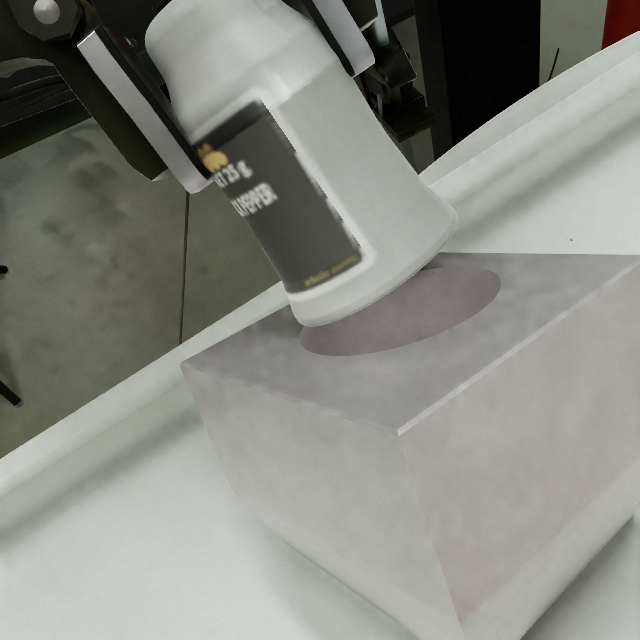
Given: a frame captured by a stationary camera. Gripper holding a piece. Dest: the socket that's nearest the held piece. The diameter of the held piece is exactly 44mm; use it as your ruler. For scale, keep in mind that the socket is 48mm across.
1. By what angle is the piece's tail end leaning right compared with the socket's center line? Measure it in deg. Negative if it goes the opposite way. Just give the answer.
-16
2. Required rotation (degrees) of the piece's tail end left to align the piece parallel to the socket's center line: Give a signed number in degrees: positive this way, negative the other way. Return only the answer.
-16
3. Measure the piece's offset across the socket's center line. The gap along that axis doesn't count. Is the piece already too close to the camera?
No
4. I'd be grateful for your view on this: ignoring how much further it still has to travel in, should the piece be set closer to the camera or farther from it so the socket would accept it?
closer
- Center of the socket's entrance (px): (397,307)
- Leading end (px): (377,269)
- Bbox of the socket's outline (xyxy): [299, 266, 500, 356]
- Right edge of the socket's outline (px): (498,276)
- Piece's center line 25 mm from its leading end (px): (316,180)
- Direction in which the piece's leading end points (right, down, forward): [0.56, 0.78, 0.27]
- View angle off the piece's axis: 75°
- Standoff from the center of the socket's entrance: 9.1 mm
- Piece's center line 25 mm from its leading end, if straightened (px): (344,165)
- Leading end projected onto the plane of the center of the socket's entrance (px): (388,304)
